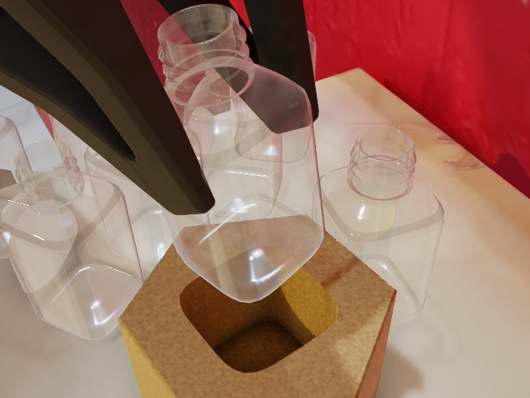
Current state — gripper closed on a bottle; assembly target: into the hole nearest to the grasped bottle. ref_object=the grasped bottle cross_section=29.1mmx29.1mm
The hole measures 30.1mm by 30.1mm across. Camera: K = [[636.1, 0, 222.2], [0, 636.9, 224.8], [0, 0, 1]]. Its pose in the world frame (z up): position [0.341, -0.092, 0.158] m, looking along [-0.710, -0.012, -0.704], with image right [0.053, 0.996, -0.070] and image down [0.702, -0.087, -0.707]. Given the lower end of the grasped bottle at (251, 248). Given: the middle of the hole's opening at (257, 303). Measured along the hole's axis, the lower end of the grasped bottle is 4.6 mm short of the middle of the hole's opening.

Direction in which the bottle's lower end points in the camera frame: [0.19, 0.68, 0.71]
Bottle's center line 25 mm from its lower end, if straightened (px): (247, 167)
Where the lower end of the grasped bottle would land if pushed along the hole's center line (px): (252, 261)

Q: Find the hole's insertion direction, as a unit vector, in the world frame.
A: [0.00, 0.00, -1.00]

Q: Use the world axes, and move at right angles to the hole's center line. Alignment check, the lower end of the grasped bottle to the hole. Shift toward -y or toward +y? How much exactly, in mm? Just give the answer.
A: 0.0 mm

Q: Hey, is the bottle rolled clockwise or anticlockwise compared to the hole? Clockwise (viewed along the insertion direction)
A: Anticlockwise

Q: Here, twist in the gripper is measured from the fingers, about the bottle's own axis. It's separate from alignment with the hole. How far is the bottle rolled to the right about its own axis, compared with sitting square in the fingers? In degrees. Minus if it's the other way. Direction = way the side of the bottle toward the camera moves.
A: -1

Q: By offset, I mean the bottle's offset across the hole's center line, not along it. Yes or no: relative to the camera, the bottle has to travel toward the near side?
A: Yes

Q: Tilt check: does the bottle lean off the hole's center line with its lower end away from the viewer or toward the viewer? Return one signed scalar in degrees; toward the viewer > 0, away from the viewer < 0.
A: -1

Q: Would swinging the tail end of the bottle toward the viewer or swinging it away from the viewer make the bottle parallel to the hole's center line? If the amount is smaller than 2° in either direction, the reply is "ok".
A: ok

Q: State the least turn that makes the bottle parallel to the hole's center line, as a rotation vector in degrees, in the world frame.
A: [-7, -1, 0]

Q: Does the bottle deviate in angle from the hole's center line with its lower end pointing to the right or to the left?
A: Right

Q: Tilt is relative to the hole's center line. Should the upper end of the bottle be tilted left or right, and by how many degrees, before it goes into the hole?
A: Right, 7 degrees

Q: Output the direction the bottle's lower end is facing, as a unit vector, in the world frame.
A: [-0.02, 0.12, -0.99]
